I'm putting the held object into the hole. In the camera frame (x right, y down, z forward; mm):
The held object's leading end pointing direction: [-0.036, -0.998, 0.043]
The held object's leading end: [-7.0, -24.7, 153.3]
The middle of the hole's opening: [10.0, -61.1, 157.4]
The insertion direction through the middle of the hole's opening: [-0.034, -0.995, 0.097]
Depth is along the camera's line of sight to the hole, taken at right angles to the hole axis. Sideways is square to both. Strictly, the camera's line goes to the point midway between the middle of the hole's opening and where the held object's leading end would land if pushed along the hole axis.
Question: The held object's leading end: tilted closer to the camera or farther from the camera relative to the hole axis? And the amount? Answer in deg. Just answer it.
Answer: closer, 3°
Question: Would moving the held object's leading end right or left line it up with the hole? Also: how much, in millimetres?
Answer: right, 18.3 mm
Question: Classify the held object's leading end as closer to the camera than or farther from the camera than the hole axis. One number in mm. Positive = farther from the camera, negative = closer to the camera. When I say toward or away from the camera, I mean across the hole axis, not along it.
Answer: -0.9
